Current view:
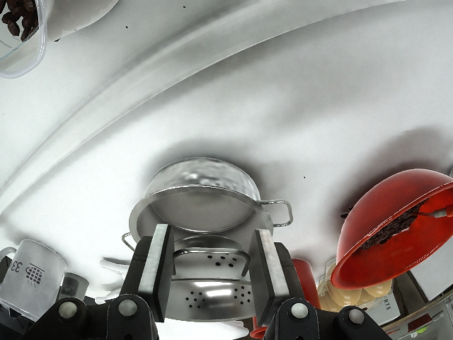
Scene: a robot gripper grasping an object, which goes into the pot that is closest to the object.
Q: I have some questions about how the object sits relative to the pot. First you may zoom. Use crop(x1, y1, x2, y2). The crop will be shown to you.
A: crop(60, 100, 300, 340)
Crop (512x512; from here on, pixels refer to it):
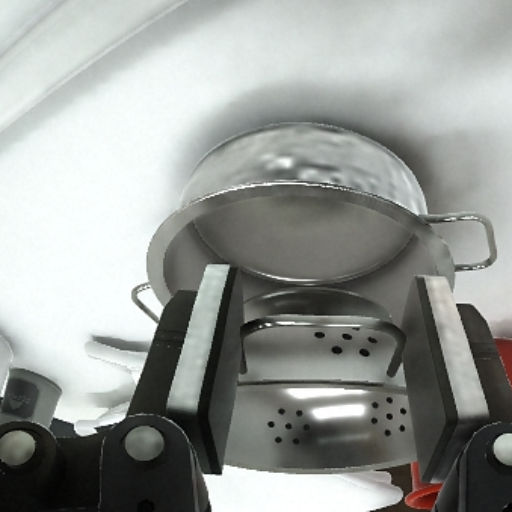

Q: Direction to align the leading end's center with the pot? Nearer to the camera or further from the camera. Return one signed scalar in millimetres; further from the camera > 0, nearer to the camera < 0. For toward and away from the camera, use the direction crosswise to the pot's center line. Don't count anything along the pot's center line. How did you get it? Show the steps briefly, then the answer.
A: Leading end at (311, 330), pot at (299, 295)
Gap along the axis ≈ 3.7 mm
Pushed straight in, it lands at (311, 321)
Its miss has a component of 25.4 px further from the camera
Scale that way ≈ 1.56 px/mm
Offset = 25.4 / 1.56 = 16.3 mm
=> -16.3

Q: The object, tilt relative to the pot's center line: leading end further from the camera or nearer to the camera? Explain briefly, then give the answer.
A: Leading end at (311, 330)
30 mm back along its center line: (311, 412)
If it were straight, that would be at (310, 411)
The difference has a component of 0.8 px further from the camera
At about 1.06 px/mm, that's 0.8 / 1.06 = 0.8 mm
Its rear end leans asin(0.8 / 30) = 2° that way, so its leading end points nearer to the camera
=> Nearer
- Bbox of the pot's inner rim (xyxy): [160, 197, 439, 357]
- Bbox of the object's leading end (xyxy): [230, 286, 392, 363]
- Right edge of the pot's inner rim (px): (437, 298)
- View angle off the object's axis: 62 degrees
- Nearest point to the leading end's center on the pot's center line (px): (299, 305)
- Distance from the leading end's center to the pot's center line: 16.8 mm
